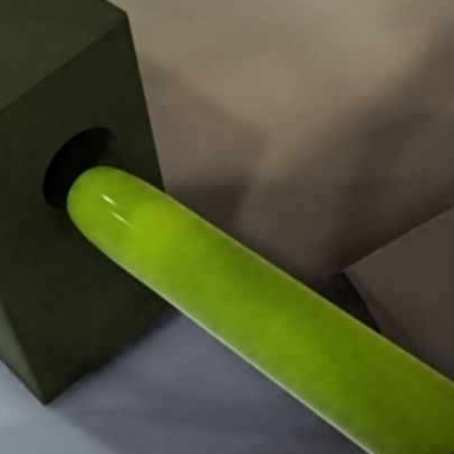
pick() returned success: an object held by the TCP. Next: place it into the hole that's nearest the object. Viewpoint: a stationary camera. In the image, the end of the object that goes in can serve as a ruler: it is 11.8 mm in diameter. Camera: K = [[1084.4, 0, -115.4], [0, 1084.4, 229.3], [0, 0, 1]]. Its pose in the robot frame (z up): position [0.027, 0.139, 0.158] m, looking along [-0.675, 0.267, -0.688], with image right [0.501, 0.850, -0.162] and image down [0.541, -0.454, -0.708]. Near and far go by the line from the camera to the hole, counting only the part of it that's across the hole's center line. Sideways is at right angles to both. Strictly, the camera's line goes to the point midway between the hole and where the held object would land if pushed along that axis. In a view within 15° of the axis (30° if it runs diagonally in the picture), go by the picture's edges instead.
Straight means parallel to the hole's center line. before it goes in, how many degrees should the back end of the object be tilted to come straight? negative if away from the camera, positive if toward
+2°
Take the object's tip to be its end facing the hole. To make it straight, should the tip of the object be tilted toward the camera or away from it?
The tip should be tilted 2° away from the camera.
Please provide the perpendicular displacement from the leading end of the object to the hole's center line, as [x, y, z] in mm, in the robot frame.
[0.0, 0.4, 2.9]
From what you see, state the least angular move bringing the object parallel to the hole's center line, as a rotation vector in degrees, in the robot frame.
[0, 0, -4]
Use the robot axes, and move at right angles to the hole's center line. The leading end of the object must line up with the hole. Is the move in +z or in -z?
+z
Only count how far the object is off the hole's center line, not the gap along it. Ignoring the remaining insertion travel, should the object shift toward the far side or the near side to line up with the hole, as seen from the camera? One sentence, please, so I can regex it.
It should shift toward the near side.
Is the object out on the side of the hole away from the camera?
Yes
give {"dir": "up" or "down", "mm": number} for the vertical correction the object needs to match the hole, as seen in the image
{"dir": "up", "mm": 1.9}
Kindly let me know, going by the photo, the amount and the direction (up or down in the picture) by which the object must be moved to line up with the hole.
Up, 1.9 mm
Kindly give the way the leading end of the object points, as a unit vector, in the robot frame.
[-1.00, -0.08, -0.01]
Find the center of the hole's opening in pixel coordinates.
x=81, y=169
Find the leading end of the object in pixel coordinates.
x=85, y=189
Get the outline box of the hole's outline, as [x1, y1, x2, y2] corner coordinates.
[42, 127, 118, 209]
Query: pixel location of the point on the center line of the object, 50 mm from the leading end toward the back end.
x=378, y=393
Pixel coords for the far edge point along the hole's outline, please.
x=102, y=187
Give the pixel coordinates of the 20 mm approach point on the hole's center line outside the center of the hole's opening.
x=175, y=244
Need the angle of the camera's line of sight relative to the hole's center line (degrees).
53°
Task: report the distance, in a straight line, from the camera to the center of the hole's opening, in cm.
16.1 cm
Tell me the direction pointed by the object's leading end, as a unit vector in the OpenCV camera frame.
[-0.56, -0.50, 0.66]
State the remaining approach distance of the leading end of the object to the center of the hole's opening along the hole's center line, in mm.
1.3 mm
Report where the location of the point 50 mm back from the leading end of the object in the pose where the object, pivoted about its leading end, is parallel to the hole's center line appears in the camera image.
x=357, y=410
